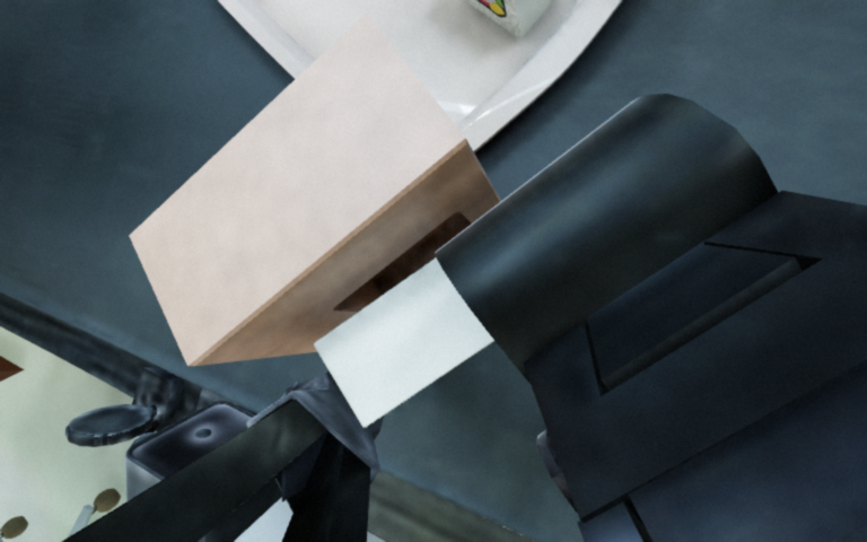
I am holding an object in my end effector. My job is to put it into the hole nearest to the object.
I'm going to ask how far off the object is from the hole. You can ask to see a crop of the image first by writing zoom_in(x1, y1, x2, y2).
zoom_in(150, 70, 510, 430)
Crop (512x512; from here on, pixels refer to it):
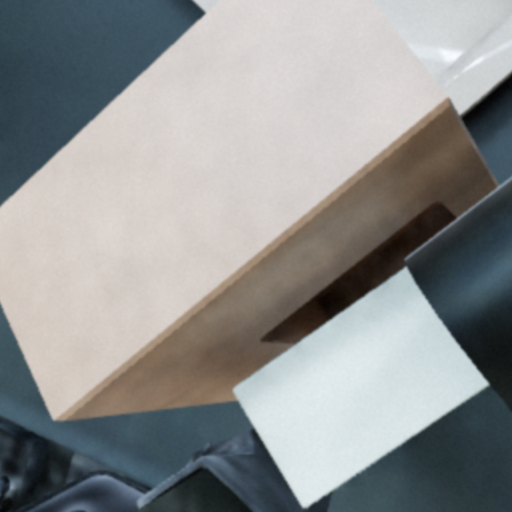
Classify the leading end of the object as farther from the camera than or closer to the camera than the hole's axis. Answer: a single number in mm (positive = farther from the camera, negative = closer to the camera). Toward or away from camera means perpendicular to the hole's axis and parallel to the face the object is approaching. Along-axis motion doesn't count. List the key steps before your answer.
Leading end at [354, 323], hole at [384, 286]
Gap along the axis ≈ 4.1 mm
Pushed straight in, it lands at [342, 304]
Its miss has a component of 7.3 px closer to the camera
Scale that way ≈ 1.57 px/mm
Offset = 7.3 / 1.57 = 4.6 mm
Answer: -4.6
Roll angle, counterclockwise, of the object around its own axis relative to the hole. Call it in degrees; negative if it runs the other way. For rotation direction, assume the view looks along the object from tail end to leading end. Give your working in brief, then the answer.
Across its leading end, its midline runs from [272, 379] to [438, 264]
Matched to the hole, that would run from [276, 378] to [436, 263]
So it's rolled about 6° clockwise
Answer: -6
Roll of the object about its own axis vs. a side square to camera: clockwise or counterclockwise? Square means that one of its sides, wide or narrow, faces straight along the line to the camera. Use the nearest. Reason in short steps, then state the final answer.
Across its leading end, its midline runs from [272, 379] to [438, 264]
Square to the camera, that would run from [266, 380] to [439, 267]
So it's rolled about 11° counterclockwise
Answer: counterclockwise
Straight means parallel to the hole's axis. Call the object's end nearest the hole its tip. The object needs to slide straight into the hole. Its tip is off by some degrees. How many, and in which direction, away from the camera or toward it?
7 degrees, toward the camera.
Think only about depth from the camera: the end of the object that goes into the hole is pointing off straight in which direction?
Toward the camera
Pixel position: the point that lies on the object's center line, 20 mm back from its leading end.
[415, 417]
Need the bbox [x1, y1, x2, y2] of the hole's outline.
[256, 199, 483, 346]
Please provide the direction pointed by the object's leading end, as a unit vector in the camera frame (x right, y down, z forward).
[-0.55, -0.82, 0.16]
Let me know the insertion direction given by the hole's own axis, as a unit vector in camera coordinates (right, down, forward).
[-0.54, -0.79, 0.27]
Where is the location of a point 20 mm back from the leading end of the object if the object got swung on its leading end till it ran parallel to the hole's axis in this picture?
[414, 417]
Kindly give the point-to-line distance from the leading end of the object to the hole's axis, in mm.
9.6 mm
